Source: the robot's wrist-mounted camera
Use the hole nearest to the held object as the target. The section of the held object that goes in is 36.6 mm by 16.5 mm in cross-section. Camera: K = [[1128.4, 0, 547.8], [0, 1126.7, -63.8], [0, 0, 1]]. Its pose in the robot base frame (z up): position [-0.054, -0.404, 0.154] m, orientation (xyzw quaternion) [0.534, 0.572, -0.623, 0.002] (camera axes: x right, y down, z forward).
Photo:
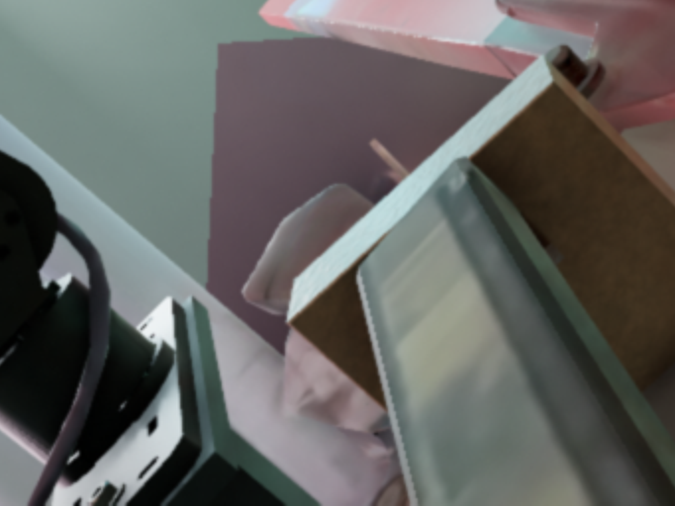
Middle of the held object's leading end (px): (431, 235)
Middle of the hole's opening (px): (469, 285)
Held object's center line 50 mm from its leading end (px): (493, 326)
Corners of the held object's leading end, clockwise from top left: (460, 152), (510, 196), (402, 319), (349, 276)
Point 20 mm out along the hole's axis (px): (474, 331)
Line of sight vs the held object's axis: 23°
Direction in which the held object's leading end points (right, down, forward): [-0.32, -0.08, 0.94]
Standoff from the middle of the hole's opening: 4 mm
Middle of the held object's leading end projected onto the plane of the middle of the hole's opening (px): (431, 226)
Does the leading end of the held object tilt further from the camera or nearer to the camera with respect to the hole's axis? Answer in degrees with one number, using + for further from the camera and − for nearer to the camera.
5
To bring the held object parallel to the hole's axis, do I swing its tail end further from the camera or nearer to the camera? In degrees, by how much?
Further, 5°
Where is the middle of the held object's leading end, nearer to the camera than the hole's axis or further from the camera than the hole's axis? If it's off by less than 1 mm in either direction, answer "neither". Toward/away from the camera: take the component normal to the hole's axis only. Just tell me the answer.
Nearer
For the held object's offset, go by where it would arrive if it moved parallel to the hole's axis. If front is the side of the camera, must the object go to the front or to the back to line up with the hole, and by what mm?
To the back, 16 mm.
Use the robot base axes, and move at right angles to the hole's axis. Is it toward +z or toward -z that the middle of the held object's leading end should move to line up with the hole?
-z
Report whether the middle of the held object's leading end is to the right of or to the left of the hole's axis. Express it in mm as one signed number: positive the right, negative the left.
-7
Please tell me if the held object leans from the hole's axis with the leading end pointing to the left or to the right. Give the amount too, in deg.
Left, 12°
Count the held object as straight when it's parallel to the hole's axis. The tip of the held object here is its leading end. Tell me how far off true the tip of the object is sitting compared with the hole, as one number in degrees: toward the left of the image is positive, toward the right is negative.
12°
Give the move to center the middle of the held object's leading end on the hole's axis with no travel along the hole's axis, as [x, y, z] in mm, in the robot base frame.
[2.7, -2.7, -16.8]
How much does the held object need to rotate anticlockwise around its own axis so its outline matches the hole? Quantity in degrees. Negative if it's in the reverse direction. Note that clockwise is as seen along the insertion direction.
-2
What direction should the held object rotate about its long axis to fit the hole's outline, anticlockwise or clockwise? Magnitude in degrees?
Clockwise, 2°
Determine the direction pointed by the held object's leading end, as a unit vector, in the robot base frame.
[-0.54, -0.84, 0.06]
